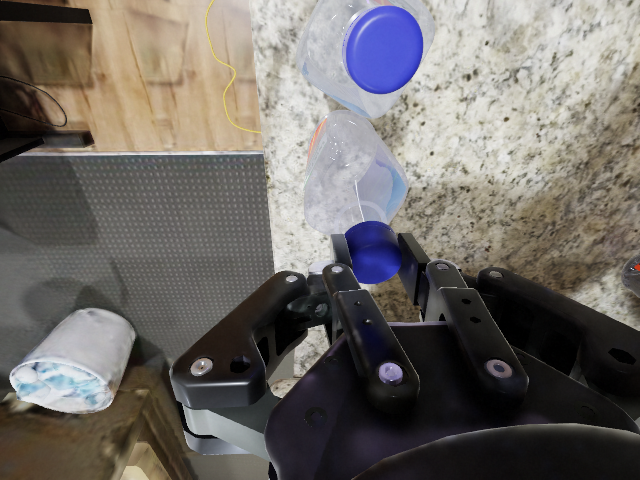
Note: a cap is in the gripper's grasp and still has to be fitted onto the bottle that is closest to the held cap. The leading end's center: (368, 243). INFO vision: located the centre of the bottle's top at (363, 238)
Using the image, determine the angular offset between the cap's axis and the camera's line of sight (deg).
41

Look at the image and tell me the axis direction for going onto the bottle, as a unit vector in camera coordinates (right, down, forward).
[-0.02, -0.55, 0.83]

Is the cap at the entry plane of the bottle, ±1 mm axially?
no

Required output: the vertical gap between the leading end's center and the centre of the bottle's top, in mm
6.1

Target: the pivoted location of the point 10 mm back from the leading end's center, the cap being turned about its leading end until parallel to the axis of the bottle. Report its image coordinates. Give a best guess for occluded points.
(371, 254)

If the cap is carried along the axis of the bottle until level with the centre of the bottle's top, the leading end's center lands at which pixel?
(366, 237)

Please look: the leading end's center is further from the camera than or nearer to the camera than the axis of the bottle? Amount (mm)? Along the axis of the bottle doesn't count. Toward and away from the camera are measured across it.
0.1 mm nearer

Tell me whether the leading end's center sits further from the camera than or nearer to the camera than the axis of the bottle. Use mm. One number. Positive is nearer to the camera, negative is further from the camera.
0.1

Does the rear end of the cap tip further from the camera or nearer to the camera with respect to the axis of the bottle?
further

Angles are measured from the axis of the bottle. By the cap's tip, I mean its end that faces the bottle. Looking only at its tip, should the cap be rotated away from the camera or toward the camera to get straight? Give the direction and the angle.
Away from the camera, 5°

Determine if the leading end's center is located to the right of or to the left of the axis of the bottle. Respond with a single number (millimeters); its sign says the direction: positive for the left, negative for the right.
-2.1

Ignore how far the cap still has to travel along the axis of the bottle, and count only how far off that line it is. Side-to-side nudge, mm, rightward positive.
-2.1 mm

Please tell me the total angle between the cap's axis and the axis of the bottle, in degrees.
5
